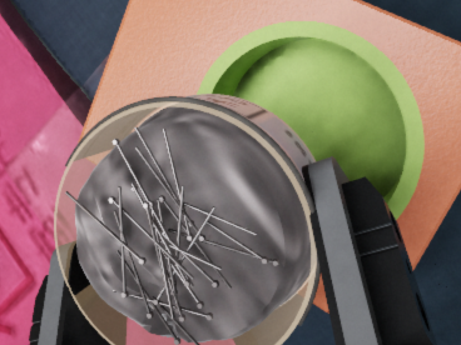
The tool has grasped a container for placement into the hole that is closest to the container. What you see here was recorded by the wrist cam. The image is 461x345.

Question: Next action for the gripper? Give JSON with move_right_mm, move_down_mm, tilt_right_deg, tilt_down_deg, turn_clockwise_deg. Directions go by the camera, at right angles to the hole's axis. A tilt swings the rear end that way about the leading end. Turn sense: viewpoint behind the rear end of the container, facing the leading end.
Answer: {"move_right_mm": 13.3, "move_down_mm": -13.4, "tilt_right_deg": -6, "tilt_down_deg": 0, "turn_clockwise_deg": 0}
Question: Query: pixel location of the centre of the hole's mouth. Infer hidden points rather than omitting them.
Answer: [296, 141]
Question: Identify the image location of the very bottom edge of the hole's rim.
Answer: [295, 241]
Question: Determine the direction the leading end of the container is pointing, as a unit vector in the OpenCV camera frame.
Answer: [0.28, -0.08, 0.96]
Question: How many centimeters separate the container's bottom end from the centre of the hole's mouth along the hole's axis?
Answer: 3.0 cm
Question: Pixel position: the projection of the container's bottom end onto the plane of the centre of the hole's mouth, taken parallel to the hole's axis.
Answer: [254, 181]
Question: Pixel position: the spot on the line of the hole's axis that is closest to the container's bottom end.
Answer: [263, 160]
